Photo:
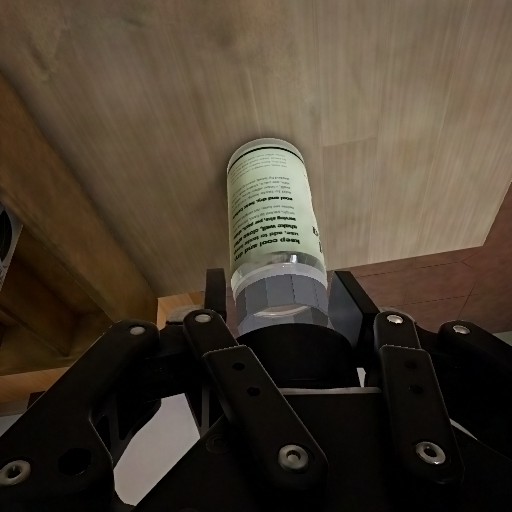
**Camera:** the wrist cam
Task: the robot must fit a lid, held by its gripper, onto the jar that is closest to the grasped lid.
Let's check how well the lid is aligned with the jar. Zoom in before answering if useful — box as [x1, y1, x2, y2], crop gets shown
[80, 130, 360, 410]
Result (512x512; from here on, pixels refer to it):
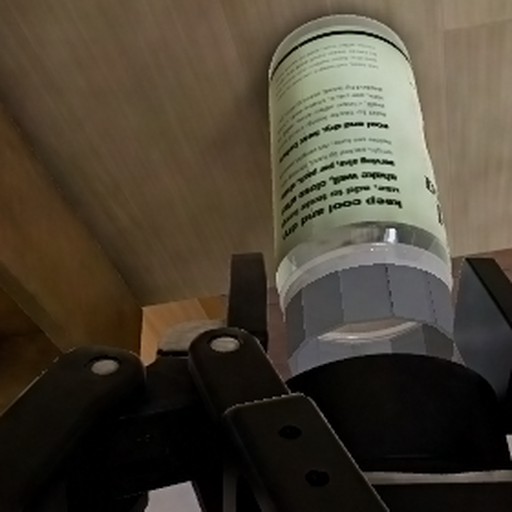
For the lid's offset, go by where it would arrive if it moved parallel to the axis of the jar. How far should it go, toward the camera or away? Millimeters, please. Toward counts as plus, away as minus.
-27.3 mm
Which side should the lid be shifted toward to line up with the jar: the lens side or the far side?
the far side
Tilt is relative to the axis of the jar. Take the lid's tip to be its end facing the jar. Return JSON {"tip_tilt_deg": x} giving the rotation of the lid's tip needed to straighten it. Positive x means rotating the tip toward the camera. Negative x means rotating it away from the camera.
{"tip_tilt_deg": 6}
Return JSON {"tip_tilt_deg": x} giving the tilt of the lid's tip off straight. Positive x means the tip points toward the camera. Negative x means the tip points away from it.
{"tip_tilt_deg": -6}
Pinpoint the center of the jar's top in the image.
(374, 360)
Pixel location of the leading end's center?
(374, 421)
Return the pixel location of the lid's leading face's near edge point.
(365, 353)
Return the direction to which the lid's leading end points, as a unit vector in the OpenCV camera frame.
[-0.06, -0.73, 0.68]
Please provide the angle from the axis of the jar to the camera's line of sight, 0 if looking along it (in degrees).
63°
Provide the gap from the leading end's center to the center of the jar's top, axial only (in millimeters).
26.8 mm
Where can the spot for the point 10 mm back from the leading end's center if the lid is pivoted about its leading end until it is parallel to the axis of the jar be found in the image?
(381, 471)
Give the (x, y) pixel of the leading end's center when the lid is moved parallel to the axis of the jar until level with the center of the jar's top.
(359, 305)
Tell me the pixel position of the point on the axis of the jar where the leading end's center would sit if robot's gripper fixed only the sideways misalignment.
(389, 466)
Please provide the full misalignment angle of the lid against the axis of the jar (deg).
6°
